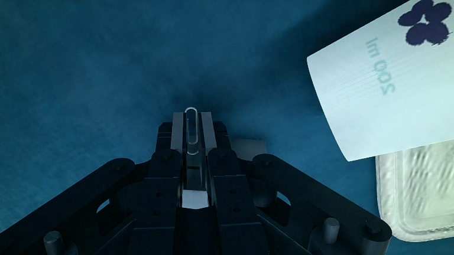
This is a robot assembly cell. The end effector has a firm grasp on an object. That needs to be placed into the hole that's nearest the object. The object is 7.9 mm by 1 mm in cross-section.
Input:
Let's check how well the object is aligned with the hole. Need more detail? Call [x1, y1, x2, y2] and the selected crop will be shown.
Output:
[150, 90, 250, 190]
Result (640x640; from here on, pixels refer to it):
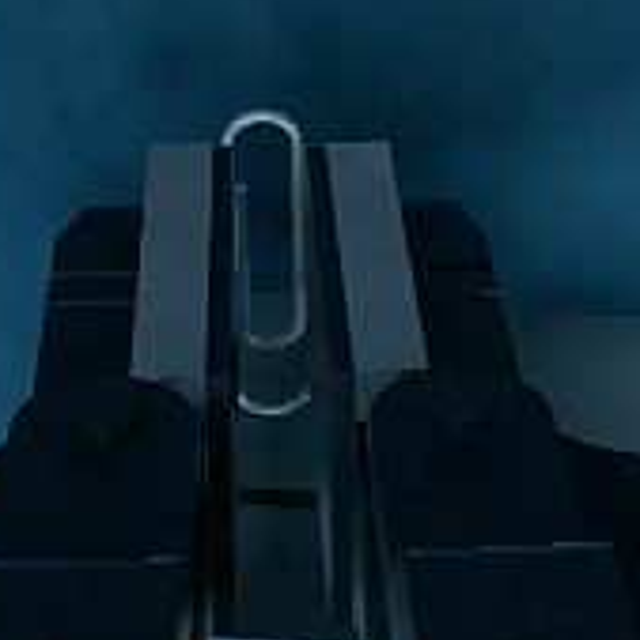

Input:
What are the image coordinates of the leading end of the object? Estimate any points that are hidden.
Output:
(273, 414)

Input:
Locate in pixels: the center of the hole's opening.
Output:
(274, 497)

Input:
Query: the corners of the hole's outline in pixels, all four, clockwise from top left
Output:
(223, 485), (328, 492), (326, 509), (220, 502)

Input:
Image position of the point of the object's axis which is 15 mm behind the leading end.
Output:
(270, 259)

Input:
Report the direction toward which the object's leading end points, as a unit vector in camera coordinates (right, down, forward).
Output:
[-0.03, 0.89, 0.46]

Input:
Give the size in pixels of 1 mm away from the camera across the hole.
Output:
8.5

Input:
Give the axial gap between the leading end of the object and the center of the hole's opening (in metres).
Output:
0.002

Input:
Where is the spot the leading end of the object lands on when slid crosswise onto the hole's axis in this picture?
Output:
(275, 479)

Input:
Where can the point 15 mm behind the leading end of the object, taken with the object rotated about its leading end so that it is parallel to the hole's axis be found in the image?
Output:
(275, 280)

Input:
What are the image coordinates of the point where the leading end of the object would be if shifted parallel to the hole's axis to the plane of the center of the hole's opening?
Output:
(272, 432)

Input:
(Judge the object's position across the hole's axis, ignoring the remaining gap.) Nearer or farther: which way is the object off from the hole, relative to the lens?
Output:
Farther

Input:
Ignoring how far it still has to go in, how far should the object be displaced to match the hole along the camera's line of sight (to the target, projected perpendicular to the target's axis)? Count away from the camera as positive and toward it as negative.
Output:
-8 mm

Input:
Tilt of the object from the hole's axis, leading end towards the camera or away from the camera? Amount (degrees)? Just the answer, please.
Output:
12 degrees towards

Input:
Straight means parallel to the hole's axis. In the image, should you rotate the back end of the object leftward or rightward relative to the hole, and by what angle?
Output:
Rightward, 2°

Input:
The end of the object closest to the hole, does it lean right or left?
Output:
It leans right.

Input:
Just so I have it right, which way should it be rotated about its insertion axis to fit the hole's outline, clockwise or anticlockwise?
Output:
Clockwise

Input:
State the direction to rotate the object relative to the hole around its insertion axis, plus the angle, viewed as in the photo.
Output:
clockwise, 8°
